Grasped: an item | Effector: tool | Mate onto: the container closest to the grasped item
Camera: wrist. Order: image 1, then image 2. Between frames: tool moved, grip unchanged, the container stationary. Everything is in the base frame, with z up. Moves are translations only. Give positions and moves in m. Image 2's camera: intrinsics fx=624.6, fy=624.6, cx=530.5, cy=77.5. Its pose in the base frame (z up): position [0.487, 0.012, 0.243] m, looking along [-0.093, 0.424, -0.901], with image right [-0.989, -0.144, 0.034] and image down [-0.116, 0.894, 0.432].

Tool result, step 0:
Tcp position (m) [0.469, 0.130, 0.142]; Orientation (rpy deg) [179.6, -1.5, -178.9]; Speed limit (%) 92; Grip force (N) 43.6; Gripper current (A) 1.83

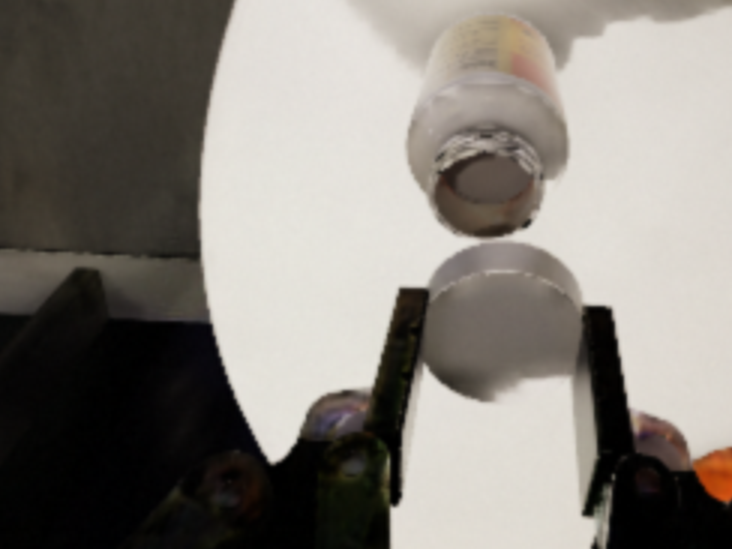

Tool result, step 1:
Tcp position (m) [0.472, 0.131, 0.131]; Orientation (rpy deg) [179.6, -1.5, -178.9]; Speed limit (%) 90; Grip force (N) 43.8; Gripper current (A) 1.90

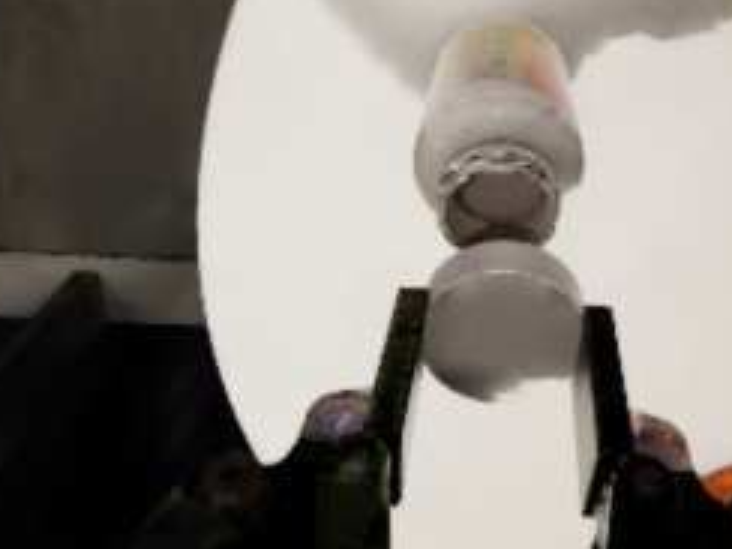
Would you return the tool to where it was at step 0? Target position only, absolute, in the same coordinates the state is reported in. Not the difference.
[0.469, 0.130, 0.142]
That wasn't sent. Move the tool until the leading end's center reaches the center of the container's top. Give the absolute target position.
[0.474, 0.128, 0.101]
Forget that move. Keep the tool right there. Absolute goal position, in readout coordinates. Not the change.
[0.472, 0.131, 0.131]
